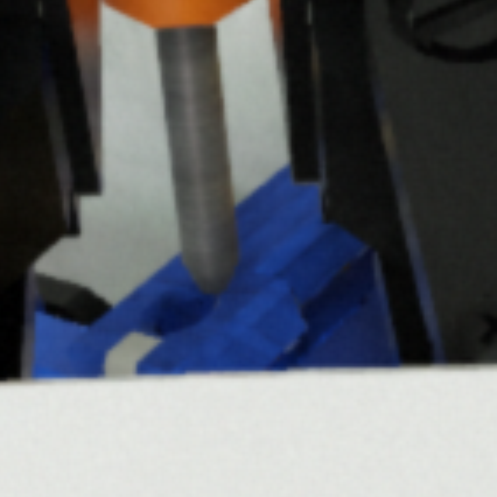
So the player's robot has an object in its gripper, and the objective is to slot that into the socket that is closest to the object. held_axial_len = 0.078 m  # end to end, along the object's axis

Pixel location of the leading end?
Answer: (213, 287)
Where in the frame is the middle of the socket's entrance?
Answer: (179, 308)
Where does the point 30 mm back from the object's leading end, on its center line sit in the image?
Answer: (186, 37)
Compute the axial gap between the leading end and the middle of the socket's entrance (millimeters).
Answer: 2.9 mm
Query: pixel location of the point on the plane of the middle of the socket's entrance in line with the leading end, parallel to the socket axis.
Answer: (224, 312)
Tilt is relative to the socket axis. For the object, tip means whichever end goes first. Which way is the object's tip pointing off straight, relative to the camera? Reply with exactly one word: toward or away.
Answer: away
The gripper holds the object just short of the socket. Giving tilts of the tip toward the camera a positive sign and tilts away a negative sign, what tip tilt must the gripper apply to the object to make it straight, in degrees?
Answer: +16°
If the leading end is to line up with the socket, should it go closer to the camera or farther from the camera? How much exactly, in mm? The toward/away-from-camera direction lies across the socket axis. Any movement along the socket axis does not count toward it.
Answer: farther, 4.4 mm
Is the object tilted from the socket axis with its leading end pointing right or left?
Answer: left
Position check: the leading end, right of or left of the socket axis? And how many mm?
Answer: right, 4.2 mm
